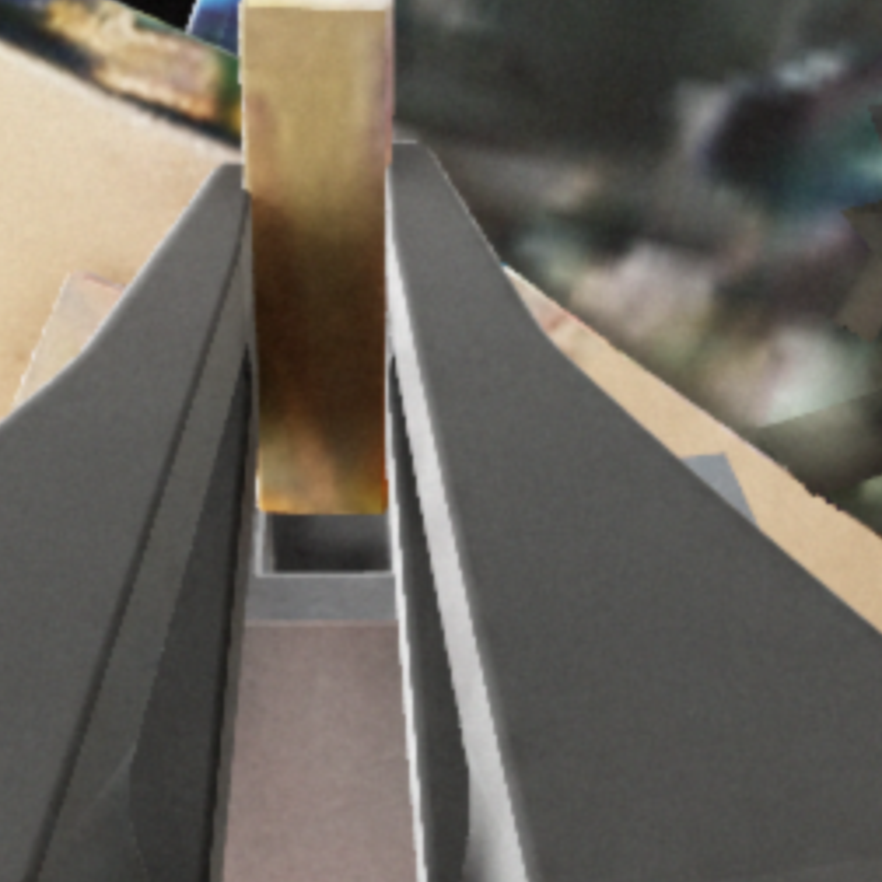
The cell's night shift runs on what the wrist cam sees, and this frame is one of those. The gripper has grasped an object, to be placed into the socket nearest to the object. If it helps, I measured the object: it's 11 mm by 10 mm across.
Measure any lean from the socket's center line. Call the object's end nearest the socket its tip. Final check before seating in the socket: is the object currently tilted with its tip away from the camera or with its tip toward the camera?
It is tilted with its tip 6° away from the camera.
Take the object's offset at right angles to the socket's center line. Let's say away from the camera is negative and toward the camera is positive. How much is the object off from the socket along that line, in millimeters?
+2 mm
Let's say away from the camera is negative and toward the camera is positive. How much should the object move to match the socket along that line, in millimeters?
-2 mm
